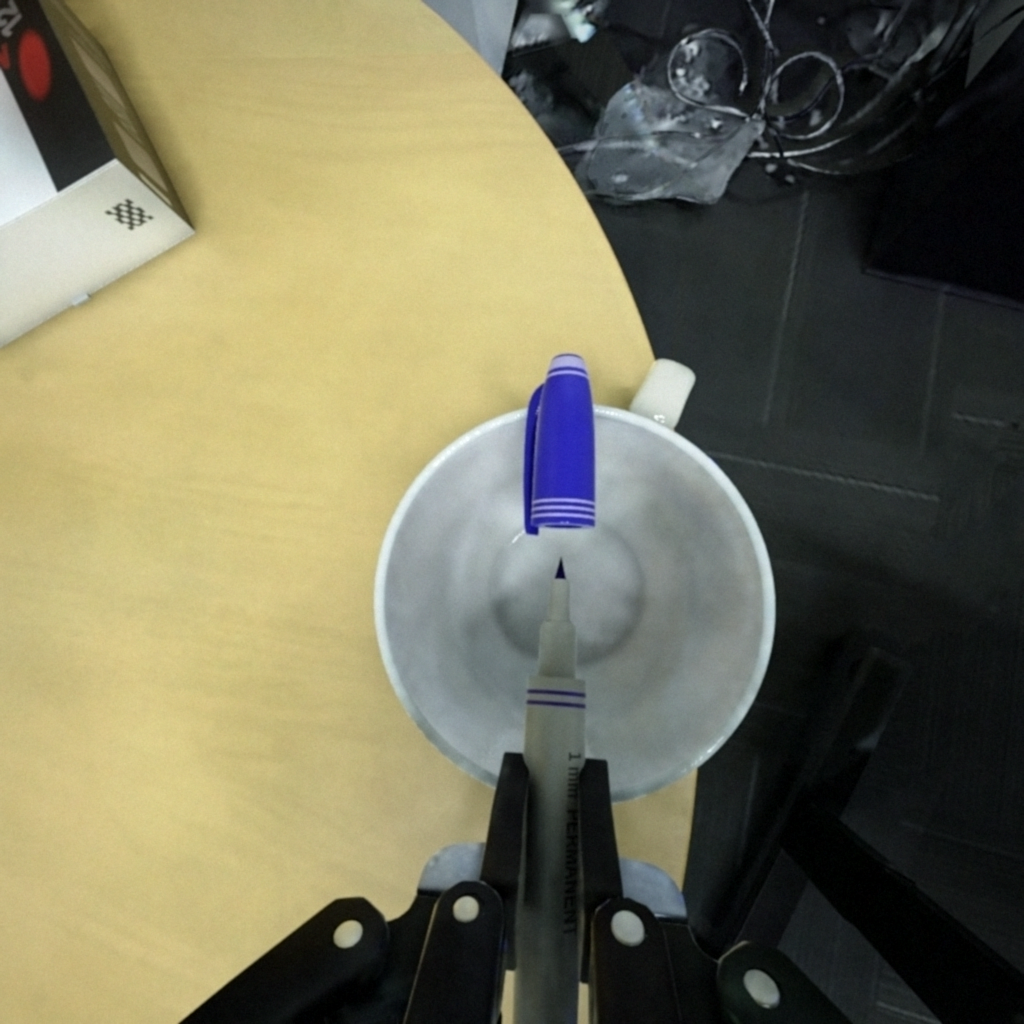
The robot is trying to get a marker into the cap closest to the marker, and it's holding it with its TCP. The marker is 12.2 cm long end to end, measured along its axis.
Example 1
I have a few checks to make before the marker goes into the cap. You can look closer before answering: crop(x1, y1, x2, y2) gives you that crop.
crop(490, 480, 640, 630)
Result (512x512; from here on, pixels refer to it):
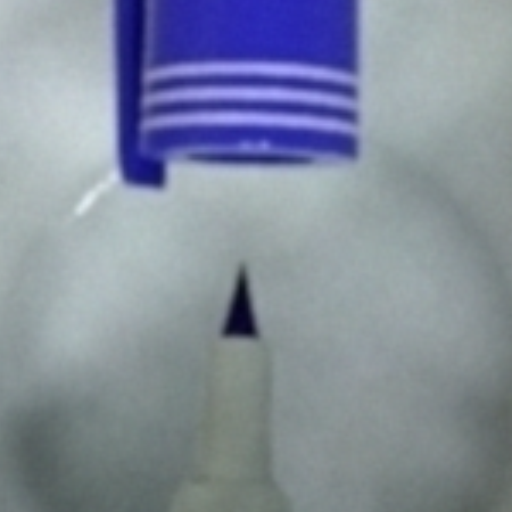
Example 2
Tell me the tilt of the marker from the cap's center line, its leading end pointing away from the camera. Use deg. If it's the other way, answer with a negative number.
16
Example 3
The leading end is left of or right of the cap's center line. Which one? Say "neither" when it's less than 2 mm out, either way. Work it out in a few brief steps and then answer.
Leading end at (242,256), cap at (249,158)
Gap along the axis ≈ 7.9 mm
Pushed straight in, it lands at (245,165)
Its miss has a component of 3.8 px left
Scale that way ≈ 11.75 px/mm
Offset = 3.8 / 11.75 = 0.3 mm
Answer: neither
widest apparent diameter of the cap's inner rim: 132 px
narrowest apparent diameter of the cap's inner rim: 12 px
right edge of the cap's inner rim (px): (315,160)
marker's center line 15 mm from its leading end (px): (237,427)
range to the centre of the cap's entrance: 14.0 cm
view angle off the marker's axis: 72°
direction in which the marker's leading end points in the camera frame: [0.07, -0.92, 0.38]
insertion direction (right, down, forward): [0.04, -0.99, 0.12]
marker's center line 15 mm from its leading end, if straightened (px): (238,431)
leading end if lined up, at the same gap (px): (246,253)
